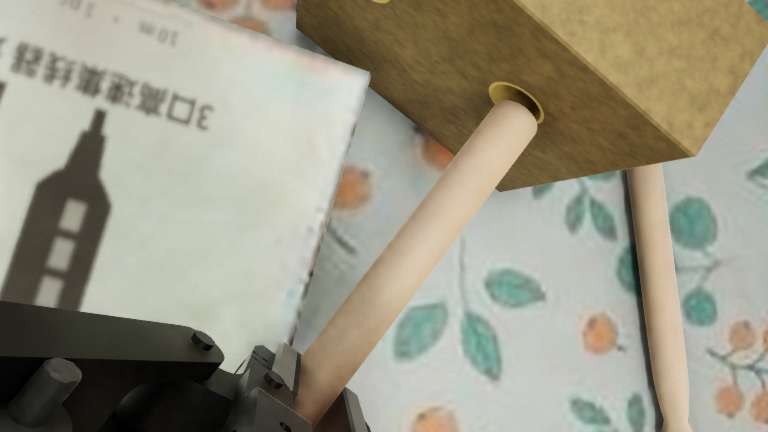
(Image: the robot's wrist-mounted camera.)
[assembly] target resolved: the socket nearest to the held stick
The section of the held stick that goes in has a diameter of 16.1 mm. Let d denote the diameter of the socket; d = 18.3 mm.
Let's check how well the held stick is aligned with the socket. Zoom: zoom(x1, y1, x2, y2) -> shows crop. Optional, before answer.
zoom(400, 30, 610, 240)
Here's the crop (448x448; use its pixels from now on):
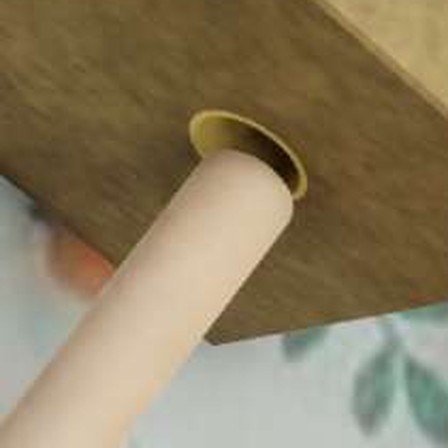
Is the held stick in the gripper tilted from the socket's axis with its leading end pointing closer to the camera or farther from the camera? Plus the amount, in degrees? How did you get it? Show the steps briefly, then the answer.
If it were straight, the held stick would be seen about 63° from end-on
It's seen about 66° from end-on
Its tail end leans 66 - 63 = 3° farther from the camera, so its leading end points closer to the camera
Final answer: Closer, 3 deg
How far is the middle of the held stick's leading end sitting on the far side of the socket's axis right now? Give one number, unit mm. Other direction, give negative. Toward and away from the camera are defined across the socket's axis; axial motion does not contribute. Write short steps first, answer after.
Leading end at [260, 171], socket at [246, 157]
Gap along the axis ≈ 1.8 mm
Pushed straight in, it lands at [266, 162]
Its miss has a component of 7.2 px closer to the camera
Scale that way ≈ 3.14 px/mm
Offset = 7.2 / 3.14 = 2.3 mm
Final answer: -2.3
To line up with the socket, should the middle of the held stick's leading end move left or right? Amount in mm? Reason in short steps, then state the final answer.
Leading end at [260, 171], socket at [246, 157]
Gap along the axis ≈ 1.8 mm
Pushed straight in, it lands at [266, 162]
Its miss has a component of 18.9 px right
Scale that way ≈ 6.52 px/mm
Offset = 18.9 / 6.52 = 2.9 mm
Final answer: Left, 2.9 mm
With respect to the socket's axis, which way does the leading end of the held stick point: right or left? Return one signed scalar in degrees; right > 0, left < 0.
2
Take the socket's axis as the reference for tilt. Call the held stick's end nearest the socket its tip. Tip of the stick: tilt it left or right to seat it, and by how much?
Left by 2°
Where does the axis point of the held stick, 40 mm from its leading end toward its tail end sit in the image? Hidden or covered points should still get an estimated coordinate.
[103, 376]
